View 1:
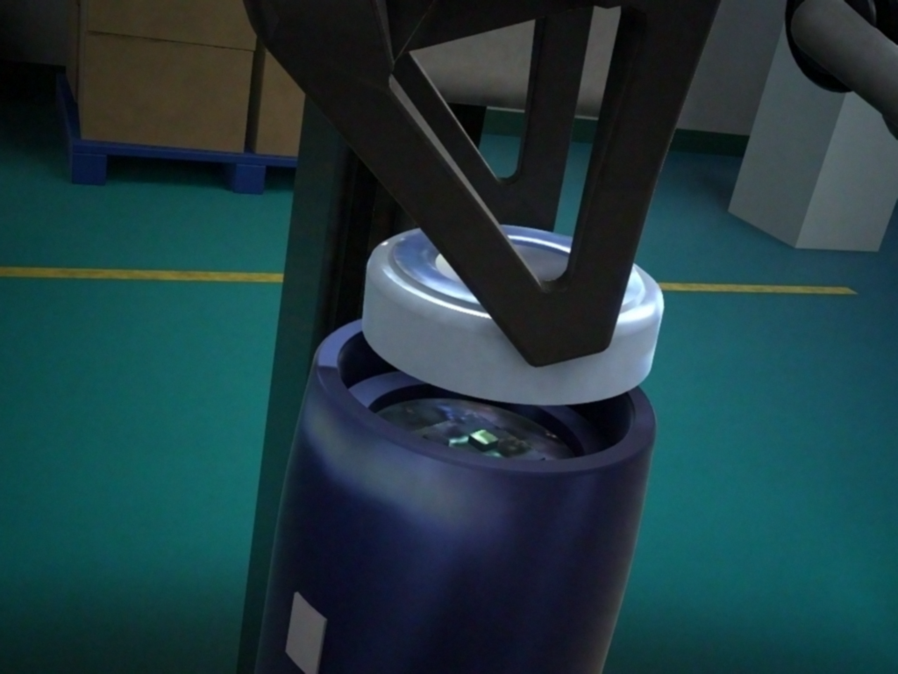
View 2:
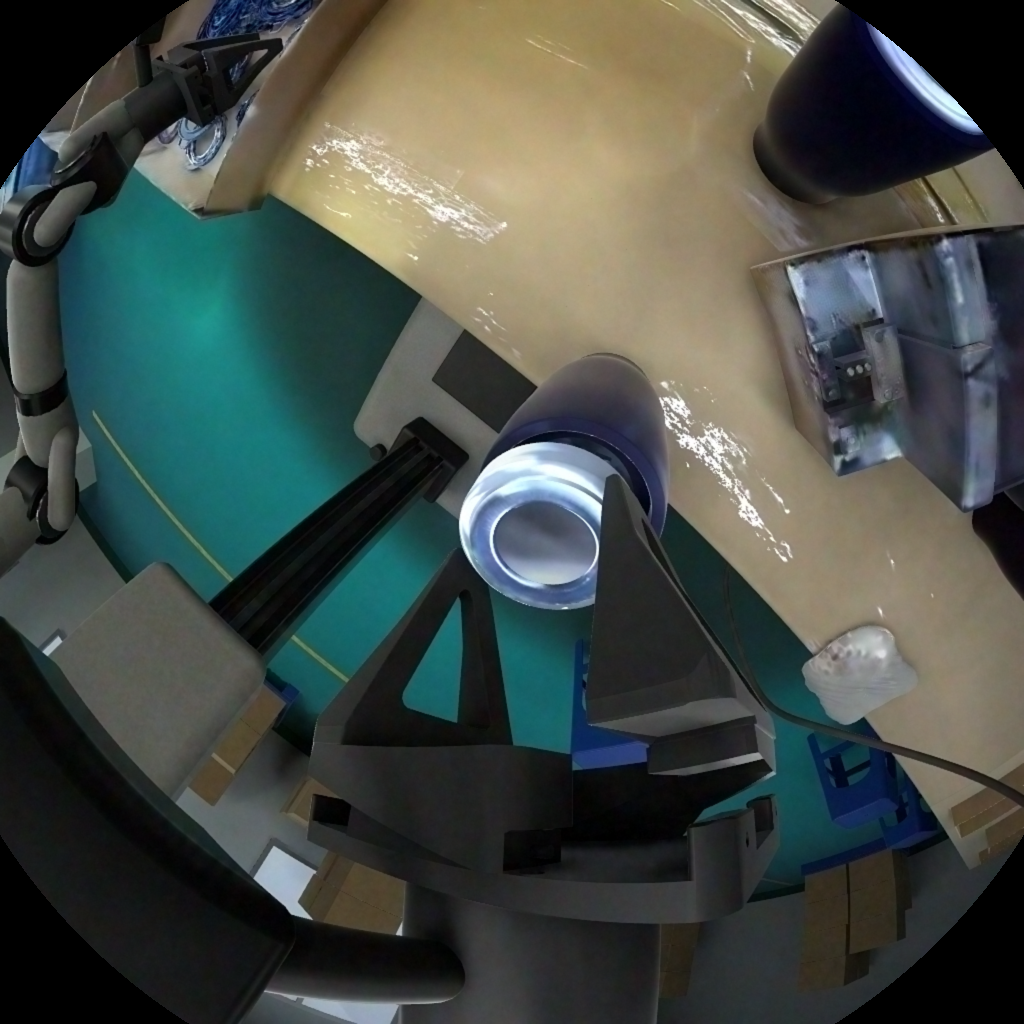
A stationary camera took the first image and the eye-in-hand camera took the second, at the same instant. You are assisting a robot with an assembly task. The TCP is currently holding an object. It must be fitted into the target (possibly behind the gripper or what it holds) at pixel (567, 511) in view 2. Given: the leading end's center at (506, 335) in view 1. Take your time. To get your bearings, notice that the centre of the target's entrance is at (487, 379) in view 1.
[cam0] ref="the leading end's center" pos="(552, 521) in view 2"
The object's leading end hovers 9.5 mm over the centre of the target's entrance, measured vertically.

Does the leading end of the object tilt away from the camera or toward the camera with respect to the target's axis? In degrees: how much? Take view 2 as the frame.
toward, 2°
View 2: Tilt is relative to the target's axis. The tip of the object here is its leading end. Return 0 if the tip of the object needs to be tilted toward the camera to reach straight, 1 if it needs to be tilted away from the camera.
1
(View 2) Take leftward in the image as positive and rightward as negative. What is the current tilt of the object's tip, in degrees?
3°
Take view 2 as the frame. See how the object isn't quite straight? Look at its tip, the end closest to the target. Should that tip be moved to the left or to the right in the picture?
Right
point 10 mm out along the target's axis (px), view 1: (496, 336)
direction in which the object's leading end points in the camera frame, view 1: [-0.11, 0.91, 0.41]
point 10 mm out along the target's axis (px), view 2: (562, 525)
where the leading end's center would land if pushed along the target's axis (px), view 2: (557, 508)
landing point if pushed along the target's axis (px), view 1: (498, 376)
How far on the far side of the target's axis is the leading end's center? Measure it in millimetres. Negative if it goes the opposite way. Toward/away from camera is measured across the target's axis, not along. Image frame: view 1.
3
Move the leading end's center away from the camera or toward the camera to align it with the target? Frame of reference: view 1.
toward
